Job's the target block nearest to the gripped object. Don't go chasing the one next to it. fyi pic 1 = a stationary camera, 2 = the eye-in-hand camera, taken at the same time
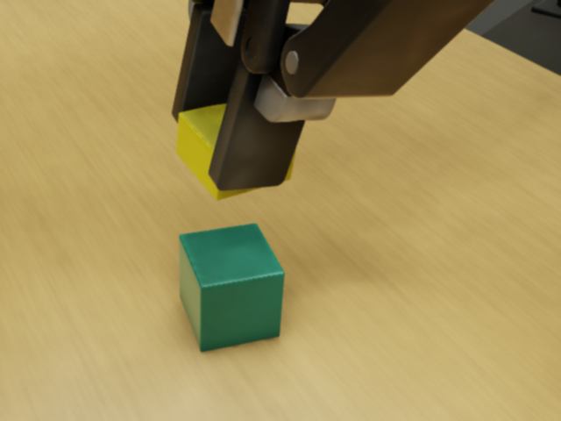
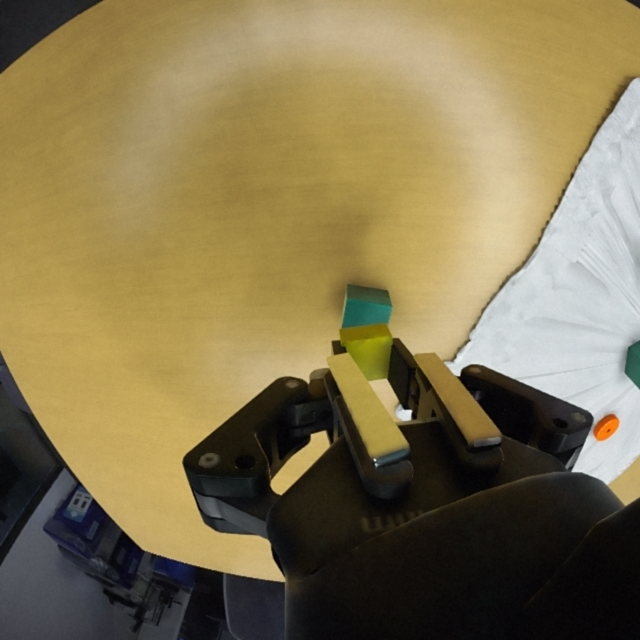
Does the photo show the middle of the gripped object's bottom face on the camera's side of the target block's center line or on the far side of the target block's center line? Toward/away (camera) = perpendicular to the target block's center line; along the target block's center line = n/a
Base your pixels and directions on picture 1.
far side
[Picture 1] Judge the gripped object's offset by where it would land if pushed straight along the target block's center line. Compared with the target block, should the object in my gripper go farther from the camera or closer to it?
It should go closer to the camera.
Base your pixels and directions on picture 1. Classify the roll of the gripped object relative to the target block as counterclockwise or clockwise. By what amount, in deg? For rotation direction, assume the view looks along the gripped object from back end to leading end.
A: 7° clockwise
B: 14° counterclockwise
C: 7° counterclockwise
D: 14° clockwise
B
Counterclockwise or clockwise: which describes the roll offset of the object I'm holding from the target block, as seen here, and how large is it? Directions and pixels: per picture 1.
Counterclockwise, 14°.
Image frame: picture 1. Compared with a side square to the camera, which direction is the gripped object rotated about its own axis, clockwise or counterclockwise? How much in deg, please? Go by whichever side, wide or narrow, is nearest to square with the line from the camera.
35° counterclockwise
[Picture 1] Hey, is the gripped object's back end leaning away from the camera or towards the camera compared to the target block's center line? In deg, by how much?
6° towards
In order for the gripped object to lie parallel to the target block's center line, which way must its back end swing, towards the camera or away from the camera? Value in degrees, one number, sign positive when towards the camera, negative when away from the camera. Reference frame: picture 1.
-6
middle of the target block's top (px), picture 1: (230, 252)
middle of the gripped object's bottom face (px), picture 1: (232, 166)
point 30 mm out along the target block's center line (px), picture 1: (232, 172)
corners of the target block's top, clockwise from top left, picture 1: (177, 233), (256, 221), (286, 272), (200, 287)
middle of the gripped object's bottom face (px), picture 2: (364, 346)
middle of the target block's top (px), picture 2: (365, 322)
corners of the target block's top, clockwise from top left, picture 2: (346, 298), (393, 306), (383, 344), (339, 337)
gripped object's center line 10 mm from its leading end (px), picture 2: (367, 356)
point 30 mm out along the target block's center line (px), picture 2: (367, 347)
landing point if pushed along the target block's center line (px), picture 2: (362, 320)
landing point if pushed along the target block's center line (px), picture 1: (230, 248)
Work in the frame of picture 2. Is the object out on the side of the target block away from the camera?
No
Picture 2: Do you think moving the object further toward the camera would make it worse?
Yes
